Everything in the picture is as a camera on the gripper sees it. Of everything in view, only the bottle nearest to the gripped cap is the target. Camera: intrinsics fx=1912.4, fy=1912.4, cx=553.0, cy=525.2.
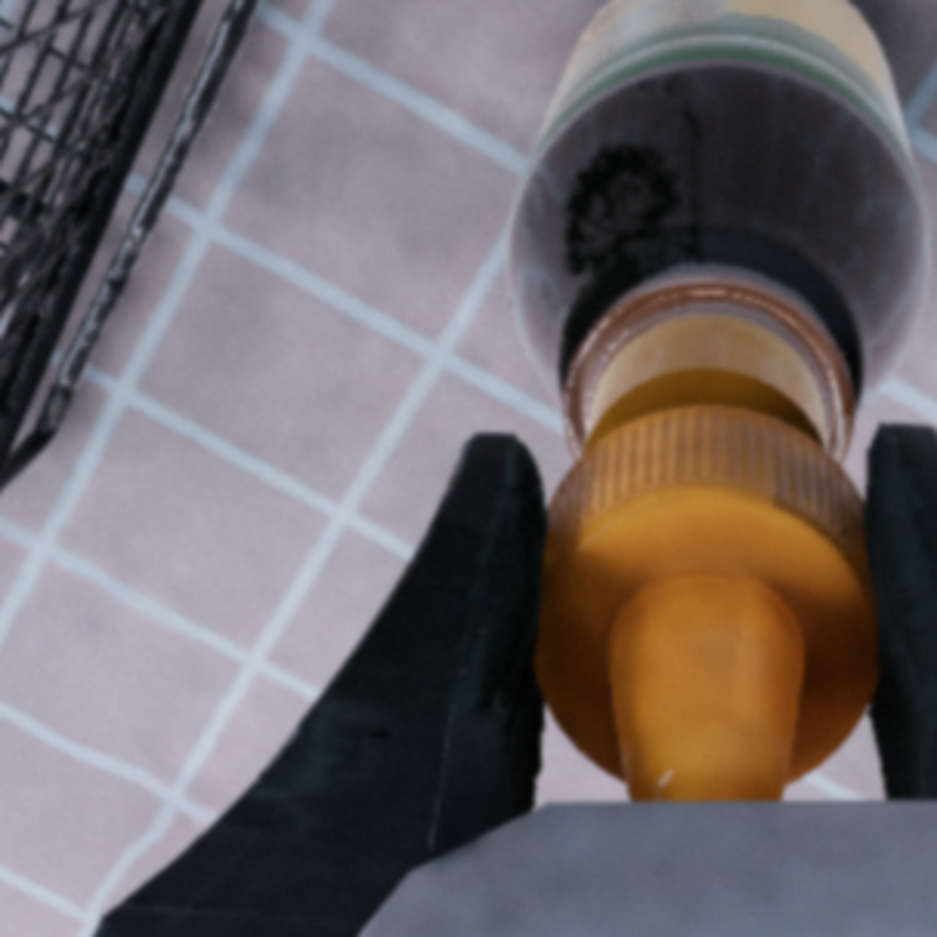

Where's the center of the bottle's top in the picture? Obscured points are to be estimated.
(703, 486)
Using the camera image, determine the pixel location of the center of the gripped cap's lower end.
(705, 563)
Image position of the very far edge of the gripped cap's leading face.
(697, 713)
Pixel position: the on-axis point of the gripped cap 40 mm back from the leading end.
(702, 772)
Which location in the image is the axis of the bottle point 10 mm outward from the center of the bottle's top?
(701, 530)
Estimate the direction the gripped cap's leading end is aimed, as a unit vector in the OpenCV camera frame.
[0.08, -0.37, 0.92]
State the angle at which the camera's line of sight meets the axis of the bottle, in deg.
25°
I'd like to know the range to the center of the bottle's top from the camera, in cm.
19.2 cm
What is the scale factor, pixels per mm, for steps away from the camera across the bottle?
9.0
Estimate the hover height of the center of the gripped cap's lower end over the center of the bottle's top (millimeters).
13.8 mm
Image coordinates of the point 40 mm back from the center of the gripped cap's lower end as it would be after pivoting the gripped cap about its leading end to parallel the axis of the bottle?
(693, 805)
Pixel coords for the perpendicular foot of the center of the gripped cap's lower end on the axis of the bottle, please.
(700, 548)
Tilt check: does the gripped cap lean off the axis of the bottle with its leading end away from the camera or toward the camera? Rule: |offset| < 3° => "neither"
Away
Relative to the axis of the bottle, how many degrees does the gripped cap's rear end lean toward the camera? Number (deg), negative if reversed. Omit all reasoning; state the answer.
4
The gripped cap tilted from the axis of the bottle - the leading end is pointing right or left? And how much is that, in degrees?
Left, 1°
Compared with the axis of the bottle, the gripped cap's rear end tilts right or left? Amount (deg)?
Right, 1°
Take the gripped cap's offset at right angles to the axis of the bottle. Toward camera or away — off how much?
1.5 mm away from the camera.
